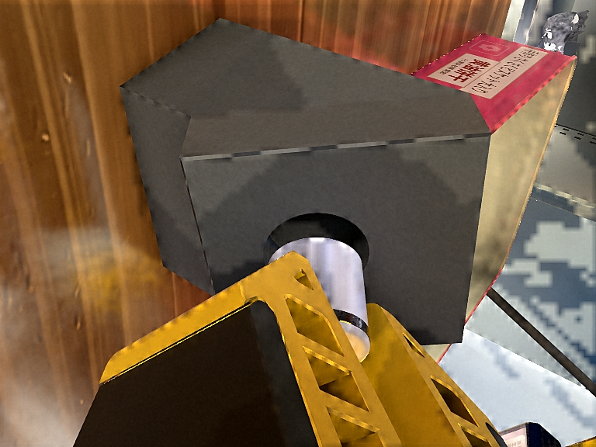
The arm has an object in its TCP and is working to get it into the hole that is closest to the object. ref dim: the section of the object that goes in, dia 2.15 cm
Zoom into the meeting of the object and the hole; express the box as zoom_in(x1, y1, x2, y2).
zoom_in(190, 160, 430, 400)
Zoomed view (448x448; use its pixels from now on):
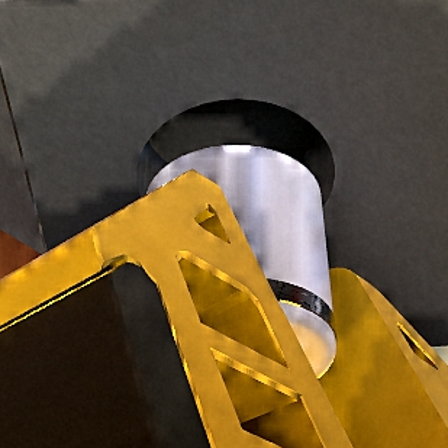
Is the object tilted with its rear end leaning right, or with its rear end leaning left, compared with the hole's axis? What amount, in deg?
0.5 degrees left
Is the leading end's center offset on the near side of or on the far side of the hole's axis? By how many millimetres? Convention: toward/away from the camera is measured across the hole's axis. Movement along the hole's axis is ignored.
1.7 mm to the near side
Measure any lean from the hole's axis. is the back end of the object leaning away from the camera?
yes
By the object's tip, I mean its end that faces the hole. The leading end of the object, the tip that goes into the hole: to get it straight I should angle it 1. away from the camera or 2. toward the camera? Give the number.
1
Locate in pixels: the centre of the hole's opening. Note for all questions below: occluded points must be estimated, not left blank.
(235, 177)
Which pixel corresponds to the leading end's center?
(233, 196)
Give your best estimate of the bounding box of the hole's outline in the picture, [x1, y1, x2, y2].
[136, 99, 334, 247]
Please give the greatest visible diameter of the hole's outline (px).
198
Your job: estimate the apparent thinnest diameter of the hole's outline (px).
148
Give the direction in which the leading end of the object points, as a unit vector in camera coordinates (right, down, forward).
[-0.01, -0.76, 0.65]
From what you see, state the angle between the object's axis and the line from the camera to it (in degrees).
54.1
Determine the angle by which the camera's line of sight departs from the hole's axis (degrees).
41.6
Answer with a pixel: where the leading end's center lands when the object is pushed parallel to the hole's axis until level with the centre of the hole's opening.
(231, 168)
